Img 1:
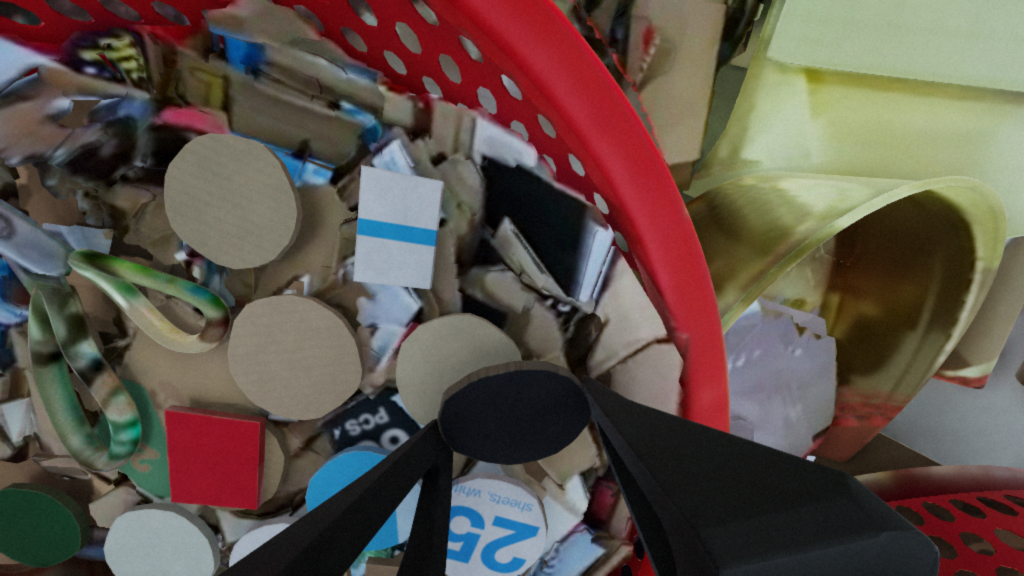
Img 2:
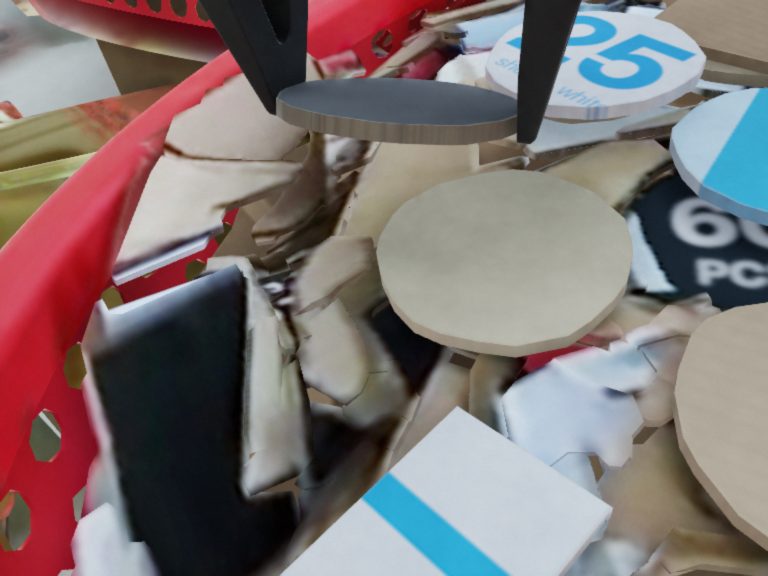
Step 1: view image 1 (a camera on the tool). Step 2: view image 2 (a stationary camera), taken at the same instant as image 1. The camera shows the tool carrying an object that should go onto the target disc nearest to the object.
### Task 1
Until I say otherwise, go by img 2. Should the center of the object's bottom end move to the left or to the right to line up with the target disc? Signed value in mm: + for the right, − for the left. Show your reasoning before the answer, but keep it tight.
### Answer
Leading end at (401, 114), target disc at (502, 246)
Gap along the axis ≈ 29.6 mm
Pushed straight on, it lands at (414, 218)
Its miss has a component of 85.8 px to the left
Scale that way ≈ 4.13 px/mm
Offset = 85.8 / 4.13 = 20.8 mm
So: 20.8

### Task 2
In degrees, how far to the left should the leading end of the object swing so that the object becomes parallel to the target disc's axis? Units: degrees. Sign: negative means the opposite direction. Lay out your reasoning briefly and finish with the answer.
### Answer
Leading end at (401, 114)
10 mm back along its center line: (403, 67)
If it were straight, that would be at (396, 72)
The difference has a component of 7.2 px to the right
At about 4.69 px/mm, that's 7.2 / 4.69 = 1.5 mm
Its rear end leans asin(1.5 / 10) = 9° that way, so its leading end points to the left
So: -9

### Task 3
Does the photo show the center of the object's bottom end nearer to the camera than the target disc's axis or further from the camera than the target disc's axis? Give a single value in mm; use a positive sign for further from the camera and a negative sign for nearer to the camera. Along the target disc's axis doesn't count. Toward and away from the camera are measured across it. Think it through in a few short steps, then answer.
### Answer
Img 2: leading end at (401, 114), target disc at (502, 246)
Img 1: leading end at (514, 413), target disc at (459, 378)
Let g be the gap along the axis, d the offset away from img 2's camera, and s the offset to the right in img 2
s ≈ -20.8 mm
In img 2 it looks 29.4 mm out along the axis: 0.75 g + 0.66 d + 0.06 s = 29.4
In img 1 it looks 22.9 mm across the axis (right is positive): 0.79 d - 0.61 s = 22.9
Solving: g = 29.5 mm, d = 12.9 mm
So: 12.9

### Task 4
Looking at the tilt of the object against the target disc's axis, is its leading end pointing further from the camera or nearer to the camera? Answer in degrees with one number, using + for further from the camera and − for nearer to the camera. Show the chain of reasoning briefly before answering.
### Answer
If it were straight, the object would be seen about 60° from end-on
It's seen about 78° from end-on
Its rear end leans 78 - 60 = 18° further from the camera, so its leading end points nearer to the camera
So: -18
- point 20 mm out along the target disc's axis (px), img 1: (452, 402)
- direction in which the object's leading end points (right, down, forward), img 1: [-0.08, -0.51, 0.85]
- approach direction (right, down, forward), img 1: [-0.03, -0.18, 0.98]
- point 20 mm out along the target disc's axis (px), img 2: (501, 176)
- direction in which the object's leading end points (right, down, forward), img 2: [-0.04, 0.90, 0.44]
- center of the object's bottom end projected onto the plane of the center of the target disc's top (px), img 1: (512, 375)
